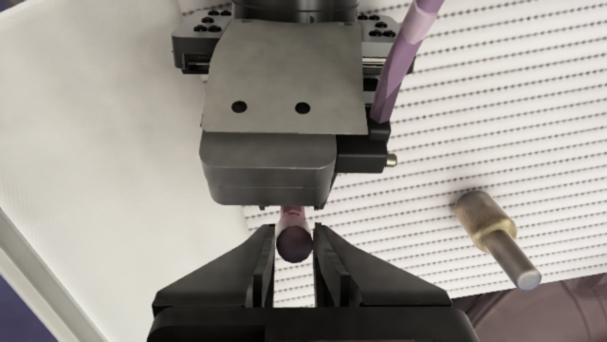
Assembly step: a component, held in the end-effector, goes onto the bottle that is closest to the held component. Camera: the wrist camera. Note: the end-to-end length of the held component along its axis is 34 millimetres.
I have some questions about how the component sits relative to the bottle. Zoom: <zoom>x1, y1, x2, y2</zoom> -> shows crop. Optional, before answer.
<zoom>170, 160, 350, 340</zoom>
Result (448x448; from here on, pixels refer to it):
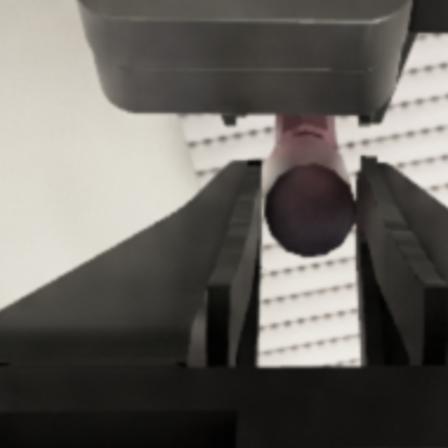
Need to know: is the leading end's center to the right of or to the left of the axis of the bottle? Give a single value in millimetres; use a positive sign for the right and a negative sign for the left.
-0.3
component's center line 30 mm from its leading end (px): [309, 207]
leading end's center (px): [305, 178]
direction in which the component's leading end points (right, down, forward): [-0.05, -0.01, 1.00]
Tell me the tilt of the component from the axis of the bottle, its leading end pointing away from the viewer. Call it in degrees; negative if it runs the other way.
24
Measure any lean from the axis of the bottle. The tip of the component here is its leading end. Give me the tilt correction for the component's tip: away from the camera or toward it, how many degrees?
Toward the camera, 24°
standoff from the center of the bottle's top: 14.4 mm
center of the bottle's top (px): [306, 151]
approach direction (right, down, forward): [-0.04, -0.43, 0.90]
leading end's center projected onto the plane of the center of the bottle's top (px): [304, 138]
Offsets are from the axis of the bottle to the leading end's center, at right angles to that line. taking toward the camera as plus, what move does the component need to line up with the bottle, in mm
-3.0 mm
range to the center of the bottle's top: 21.5 cm
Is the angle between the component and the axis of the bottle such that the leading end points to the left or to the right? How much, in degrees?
left, 1°
